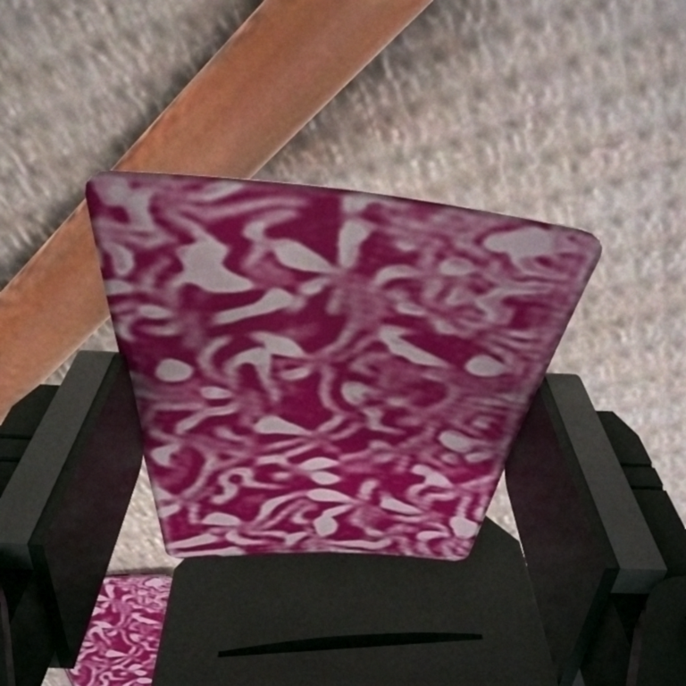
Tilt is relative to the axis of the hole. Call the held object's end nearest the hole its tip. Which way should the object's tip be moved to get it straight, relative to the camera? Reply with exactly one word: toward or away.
toward
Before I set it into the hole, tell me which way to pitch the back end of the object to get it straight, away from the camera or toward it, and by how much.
Away from the camera by 15°
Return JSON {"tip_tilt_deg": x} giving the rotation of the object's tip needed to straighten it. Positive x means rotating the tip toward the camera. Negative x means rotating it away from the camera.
{"tip_tilt_deg": 15}
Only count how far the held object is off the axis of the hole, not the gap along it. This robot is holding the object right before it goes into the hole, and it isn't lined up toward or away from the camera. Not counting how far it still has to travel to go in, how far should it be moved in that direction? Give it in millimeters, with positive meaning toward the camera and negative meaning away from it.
-2.6 mm
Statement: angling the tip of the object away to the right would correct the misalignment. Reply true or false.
true
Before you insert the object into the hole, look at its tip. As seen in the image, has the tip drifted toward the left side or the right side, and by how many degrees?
The left side, 6 degrees
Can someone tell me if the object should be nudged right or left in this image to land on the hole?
It should be nudged right.
